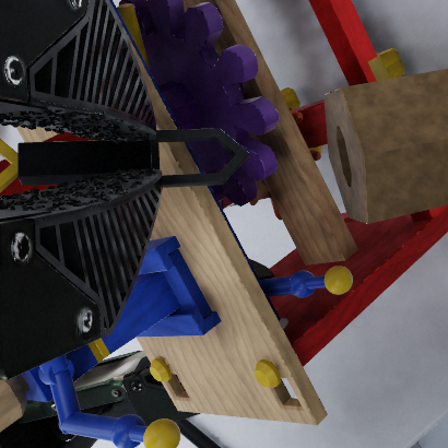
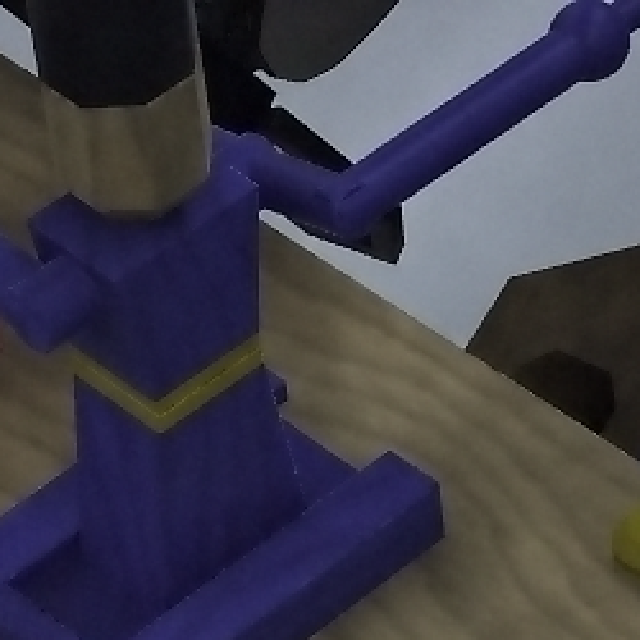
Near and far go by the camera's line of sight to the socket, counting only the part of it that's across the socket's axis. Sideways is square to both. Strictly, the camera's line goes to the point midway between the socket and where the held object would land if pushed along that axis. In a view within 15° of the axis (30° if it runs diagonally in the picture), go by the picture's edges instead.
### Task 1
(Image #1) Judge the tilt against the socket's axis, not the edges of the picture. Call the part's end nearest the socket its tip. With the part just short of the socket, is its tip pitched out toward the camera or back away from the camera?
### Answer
Back away from the camera
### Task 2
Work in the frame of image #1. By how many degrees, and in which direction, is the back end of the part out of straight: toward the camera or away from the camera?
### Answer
1.6°, toward the camera
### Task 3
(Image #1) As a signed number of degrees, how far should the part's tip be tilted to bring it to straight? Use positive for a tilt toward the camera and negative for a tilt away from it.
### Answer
+1.6°
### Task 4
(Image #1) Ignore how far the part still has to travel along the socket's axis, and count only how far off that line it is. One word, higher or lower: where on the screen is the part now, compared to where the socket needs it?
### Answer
higher
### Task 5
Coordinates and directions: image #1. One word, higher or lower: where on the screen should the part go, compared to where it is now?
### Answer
lower
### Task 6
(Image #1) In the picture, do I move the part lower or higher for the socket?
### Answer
Move it lower in the picture.
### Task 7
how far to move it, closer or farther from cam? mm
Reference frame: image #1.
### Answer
farther, 2.7 mm
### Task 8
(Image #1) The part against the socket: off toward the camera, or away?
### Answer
toward the camera
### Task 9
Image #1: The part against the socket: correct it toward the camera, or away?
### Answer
away
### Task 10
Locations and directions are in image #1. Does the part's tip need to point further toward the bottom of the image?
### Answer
No
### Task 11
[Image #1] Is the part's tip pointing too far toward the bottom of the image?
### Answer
Yes
